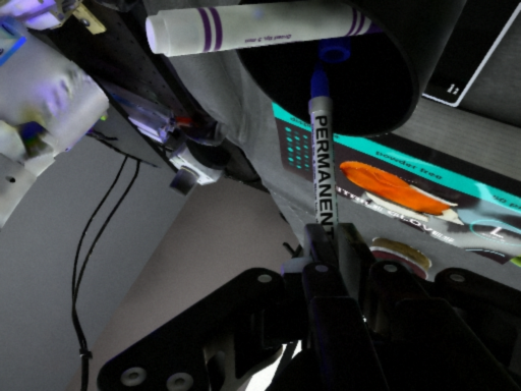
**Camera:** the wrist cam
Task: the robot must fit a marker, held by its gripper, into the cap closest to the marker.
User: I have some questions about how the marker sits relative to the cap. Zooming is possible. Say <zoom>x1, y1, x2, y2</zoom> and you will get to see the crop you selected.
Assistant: <zoom>270, 20, 380, 130</zoom>
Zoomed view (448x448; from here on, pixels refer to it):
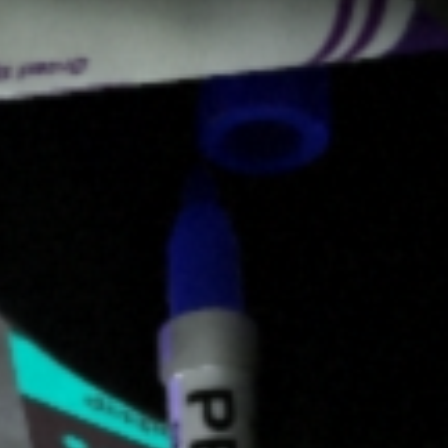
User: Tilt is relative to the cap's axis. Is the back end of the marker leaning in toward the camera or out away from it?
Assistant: toward
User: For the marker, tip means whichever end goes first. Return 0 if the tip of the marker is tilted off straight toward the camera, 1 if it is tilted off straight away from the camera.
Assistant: 1
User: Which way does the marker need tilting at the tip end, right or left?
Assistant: Right
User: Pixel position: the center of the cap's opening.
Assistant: (261, 142)
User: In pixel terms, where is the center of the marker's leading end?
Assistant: (198, 166)
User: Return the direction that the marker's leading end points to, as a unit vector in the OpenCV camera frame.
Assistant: [0.00, -0.96, 0.29]
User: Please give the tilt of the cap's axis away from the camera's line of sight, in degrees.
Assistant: 60 deg
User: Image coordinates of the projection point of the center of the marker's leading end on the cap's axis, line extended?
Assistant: (260, 167)
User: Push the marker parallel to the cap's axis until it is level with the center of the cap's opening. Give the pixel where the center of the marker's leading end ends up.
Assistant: (200, 141)
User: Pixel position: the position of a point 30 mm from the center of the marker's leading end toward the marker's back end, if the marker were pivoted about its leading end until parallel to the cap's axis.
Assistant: (185, 400)
